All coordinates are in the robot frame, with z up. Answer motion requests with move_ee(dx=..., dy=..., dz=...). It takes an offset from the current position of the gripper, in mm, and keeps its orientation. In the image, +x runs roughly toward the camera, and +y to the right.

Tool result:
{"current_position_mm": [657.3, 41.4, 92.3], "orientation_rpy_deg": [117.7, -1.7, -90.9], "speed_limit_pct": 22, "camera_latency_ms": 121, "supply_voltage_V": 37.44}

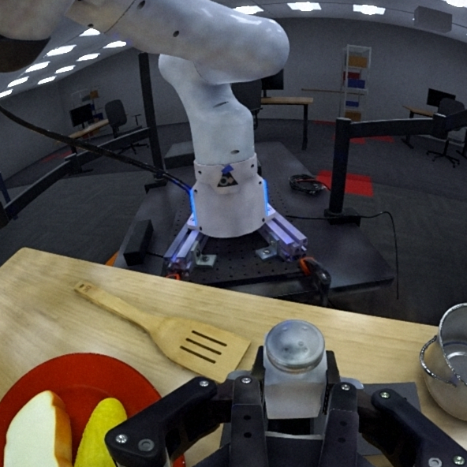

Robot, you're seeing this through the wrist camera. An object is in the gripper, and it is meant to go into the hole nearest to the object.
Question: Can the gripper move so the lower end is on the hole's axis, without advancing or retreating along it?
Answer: move_ee(dx=16.5, dy=-0.8, dz=0.0)

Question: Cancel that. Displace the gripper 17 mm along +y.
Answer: move_ee(dx=0.0, dy=17.0, dz=0.0)
